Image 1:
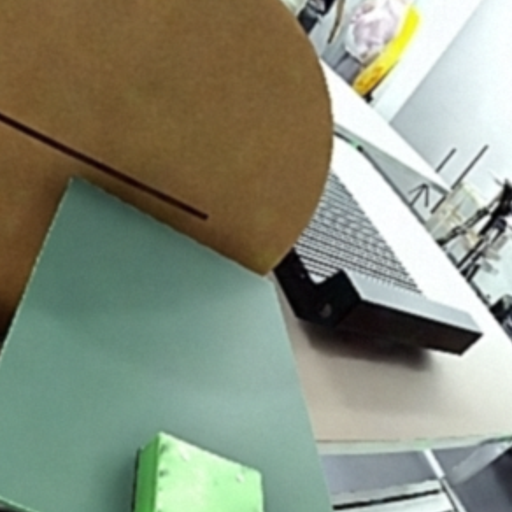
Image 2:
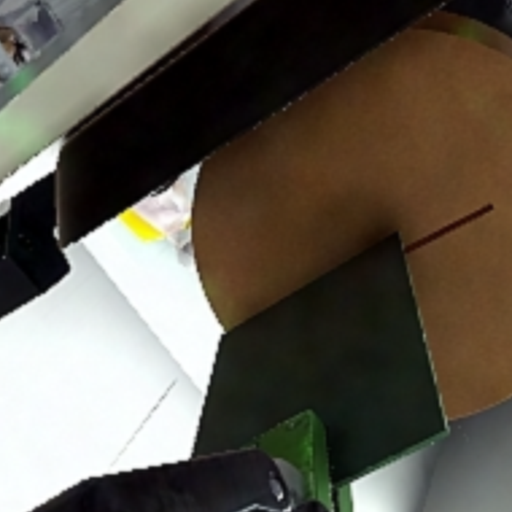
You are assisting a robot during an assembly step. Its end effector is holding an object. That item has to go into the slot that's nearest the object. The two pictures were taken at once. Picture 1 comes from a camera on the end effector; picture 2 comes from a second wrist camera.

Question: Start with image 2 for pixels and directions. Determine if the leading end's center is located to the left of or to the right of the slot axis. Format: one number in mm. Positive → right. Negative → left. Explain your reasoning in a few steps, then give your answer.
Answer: Leading end at (306, 286), slot at (391, 258)
Gap along the axis ≈ 5.9 mm
Pushed straight in, it lands at (309, 279)
Its miss has a component of 70.8 px left
Scale that way ≈ 2.66 px/mm
Offset = 70.8 / 2.66 = 26.6 mm
=> -26.6
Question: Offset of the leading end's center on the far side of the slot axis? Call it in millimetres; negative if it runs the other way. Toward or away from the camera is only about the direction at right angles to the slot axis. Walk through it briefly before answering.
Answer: Image 2: leading end at (306, 286), slot at (391, 258)
Image 1: leading end at (177, 233), slot at (103, 168)
Let g be the gap along the axis, d the offset away from image 2's camera, and s the offset to the right in image 2
s ≈ -26.7 mm
In image 2 it looks 16.8 mm out along the axis: 0.4 g + 0.91 d + 0.11 s = 16.8
In image 1 it looks 20.8 mm out along the axis: 0.5 g - 0.23 d - 0.83 s = 20.8
Solving: g = 6.0 mm, d = 19.0 mm
=> 19.0
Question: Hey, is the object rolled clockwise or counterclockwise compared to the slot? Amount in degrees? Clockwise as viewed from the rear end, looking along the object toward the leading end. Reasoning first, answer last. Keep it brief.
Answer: Across its leading end, its midline runs from (221, 336) to (398, 231)
Matched to the slot, that would run from (221, 336) to (399, 232)
So it's rolled about 0°
=> 0°
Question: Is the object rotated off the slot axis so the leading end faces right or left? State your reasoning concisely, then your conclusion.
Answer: Leading end at (306, 286)
50 mm back along its center line: (303, 354)
If it were straight, that would be at (277, 354)
The difference has a component of 24.8 px right
At about 3.14 px/mm, that's 24.8 / 3.14 = 7.9 mm
Its rear end leans asin(7.9 / 50) = 9° that way, so its leading end points left
=> left
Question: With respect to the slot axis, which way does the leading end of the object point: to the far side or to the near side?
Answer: far side
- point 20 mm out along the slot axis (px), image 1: (102, 202)
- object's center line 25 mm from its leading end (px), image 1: (177, 272)
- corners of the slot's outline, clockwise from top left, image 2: (299, 301), (491, 202), (494, 209), (303, 306)
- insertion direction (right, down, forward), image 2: [0.17, -0.54, 0.83]
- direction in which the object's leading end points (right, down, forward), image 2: [0.00, -0.54, 0.84]
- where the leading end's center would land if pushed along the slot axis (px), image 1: (175, 223)
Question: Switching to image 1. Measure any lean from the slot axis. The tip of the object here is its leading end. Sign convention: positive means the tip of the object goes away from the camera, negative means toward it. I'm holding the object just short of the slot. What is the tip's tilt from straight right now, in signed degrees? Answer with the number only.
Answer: 9
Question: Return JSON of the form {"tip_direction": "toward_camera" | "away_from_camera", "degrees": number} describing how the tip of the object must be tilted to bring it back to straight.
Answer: {"tip_direction": "toward_camera", "degrees": 9}
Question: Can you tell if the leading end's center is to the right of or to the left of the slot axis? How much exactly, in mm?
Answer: 22.8 mm right
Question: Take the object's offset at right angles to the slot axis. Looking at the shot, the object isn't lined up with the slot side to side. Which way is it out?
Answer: Right
